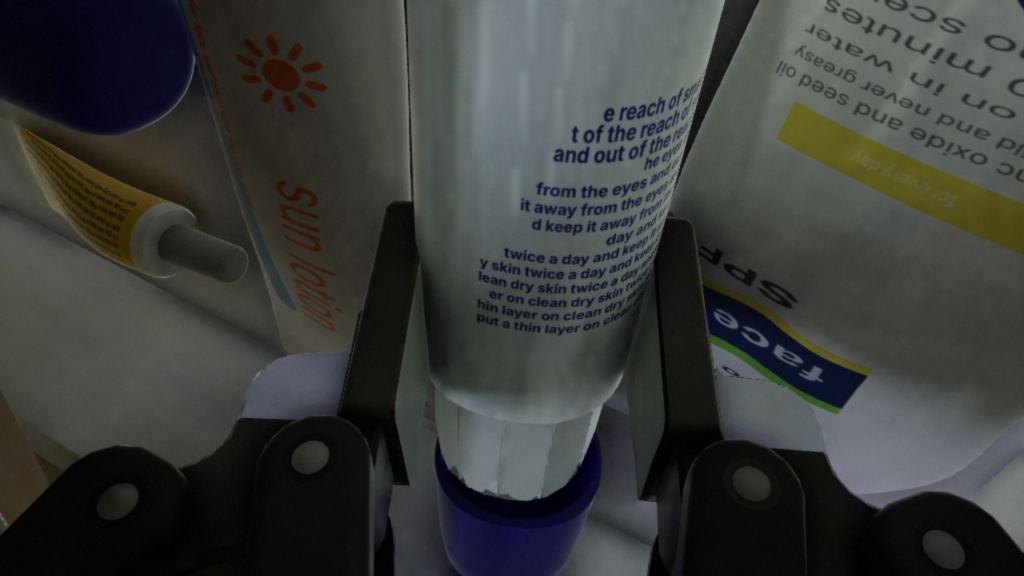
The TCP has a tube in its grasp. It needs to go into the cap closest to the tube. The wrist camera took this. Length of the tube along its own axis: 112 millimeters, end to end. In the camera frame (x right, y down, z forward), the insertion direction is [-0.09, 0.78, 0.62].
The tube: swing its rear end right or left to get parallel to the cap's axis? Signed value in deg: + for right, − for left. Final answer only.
1
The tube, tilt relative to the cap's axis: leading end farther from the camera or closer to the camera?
farther
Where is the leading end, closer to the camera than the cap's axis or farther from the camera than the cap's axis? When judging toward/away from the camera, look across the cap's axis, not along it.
closer
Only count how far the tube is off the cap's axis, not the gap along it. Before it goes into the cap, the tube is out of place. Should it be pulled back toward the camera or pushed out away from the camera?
Pushed out
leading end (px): [514, 430]
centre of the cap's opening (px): [519, 449]
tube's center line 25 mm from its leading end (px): [523, 351]
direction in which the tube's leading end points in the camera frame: [-0.07, 0.71, 0.70]
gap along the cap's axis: 8 mm
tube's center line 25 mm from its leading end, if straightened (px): [526, 341]
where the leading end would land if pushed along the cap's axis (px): [510, 455]
